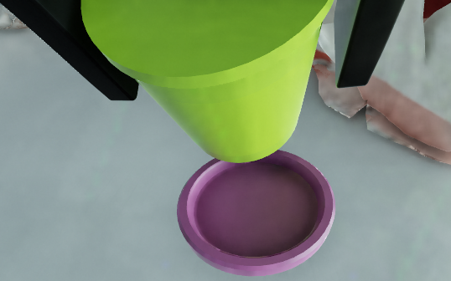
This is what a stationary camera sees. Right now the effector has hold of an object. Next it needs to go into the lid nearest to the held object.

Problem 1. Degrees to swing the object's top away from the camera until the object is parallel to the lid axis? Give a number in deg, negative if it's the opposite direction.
20
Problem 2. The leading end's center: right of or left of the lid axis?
left
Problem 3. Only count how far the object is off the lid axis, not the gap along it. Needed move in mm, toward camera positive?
27.0 mm
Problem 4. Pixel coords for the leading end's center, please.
[243, 116]
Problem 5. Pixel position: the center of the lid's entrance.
[254, 197]
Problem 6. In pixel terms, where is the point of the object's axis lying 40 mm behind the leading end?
[205, 6]
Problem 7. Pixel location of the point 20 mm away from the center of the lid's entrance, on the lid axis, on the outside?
[251, 152]
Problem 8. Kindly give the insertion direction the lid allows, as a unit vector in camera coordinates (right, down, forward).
[0.05, 0.58, 0.82]
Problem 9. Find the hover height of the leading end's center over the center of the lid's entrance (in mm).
11.3 mm
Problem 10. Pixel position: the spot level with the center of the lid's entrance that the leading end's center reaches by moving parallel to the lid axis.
[246, 141]
